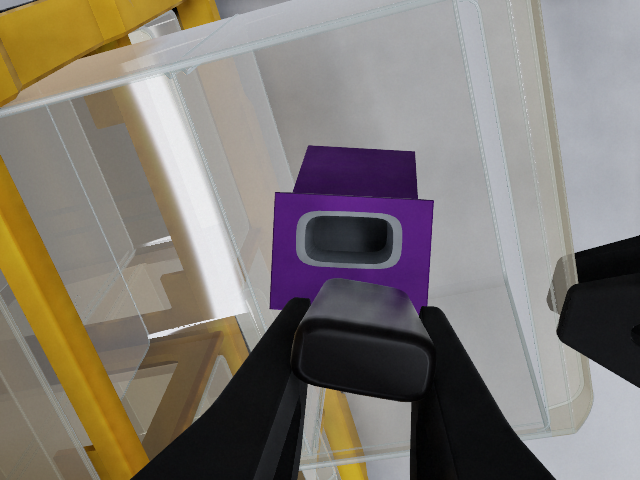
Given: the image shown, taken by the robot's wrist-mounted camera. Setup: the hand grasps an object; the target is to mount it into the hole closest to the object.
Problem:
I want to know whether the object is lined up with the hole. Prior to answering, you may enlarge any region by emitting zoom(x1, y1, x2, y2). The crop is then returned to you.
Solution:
zoom(200, 160, 500, 460)
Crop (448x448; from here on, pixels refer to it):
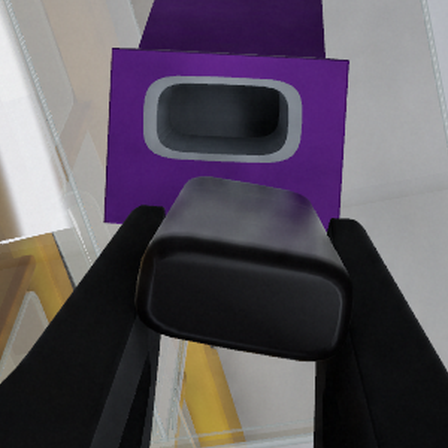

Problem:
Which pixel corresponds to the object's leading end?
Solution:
(245,214)

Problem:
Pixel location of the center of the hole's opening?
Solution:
(222,119)

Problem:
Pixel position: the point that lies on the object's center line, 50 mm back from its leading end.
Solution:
(244,282)

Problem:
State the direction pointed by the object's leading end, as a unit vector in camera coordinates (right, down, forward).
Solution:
[0.06, -0.04, 1.00]

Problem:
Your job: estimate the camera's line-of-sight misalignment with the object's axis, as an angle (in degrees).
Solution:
7.1°

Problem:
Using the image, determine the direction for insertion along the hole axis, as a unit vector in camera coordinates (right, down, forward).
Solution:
[0.05, -0.06, 1.00]

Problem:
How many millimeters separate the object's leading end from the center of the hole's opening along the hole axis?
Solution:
Unclear from nearly end-on: about 12 to 29 mm. A look from the side would settle it.

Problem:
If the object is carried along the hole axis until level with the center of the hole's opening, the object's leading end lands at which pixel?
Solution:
(244,199)

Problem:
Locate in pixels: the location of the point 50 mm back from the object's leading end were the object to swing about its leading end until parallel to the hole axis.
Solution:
(249,298)

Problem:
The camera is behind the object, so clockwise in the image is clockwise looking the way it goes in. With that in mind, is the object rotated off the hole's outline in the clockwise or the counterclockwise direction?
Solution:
It's rotated off in the clockwise direction.

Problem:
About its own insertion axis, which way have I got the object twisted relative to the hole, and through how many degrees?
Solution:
Clockwise, through 7.4 degrees.

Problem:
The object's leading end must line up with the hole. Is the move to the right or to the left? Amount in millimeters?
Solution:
Left, 3.4 mm

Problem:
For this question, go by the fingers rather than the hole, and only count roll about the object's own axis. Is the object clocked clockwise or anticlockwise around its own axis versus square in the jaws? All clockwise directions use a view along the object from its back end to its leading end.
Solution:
Clockwise

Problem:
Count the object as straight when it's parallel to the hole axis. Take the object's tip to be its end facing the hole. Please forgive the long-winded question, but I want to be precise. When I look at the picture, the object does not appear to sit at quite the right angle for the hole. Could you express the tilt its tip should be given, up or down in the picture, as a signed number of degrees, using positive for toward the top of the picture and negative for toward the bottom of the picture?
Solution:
+1.7°

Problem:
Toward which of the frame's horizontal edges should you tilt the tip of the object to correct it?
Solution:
Toward the top edge

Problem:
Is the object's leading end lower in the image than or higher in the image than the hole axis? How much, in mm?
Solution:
Lower, 12.1 mm

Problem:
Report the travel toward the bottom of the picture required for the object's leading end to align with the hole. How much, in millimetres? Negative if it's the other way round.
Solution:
-12.1
